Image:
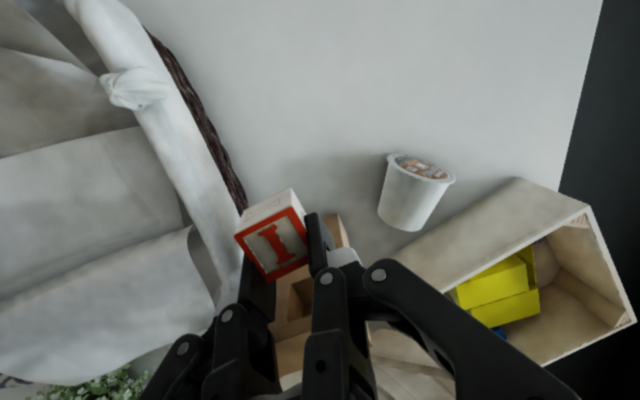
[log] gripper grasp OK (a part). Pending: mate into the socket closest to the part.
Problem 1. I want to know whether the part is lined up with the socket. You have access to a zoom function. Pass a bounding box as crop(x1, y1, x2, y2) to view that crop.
crop(190, 180, 380, 370)
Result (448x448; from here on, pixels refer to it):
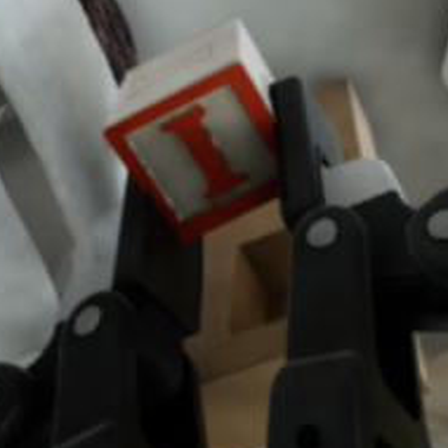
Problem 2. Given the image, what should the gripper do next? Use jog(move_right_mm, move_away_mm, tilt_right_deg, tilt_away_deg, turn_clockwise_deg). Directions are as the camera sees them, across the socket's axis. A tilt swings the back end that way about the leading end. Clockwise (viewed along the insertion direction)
jog(-0.3, -0.1, 3, -1, 6)
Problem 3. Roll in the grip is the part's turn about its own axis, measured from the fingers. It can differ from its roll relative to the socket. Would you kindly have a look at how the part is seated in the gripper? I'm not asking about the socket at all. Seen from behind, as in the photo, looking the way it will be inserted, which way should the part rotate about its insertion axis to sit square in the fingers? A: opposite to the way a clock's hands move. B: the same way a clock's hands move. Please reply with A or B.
B
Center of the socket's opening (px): [290, 266]
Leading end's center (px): [243, 175]
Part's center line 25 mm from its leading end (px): [186, 84]
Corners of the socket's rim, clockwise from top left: [238, 245], [344, 205], [355, 292], [227, 337]
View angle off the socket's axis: 54°
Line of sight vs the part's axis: 63°
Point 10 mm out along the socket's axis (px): [273, 234]
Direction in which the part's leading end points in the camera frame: [0.44, 0.83, 0.34]
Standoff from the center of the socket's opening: 26.9 mm
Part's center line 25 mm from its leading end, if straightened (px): [191, 81]
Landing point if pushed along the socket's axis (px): [291, 265]
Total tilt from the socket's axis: 3°
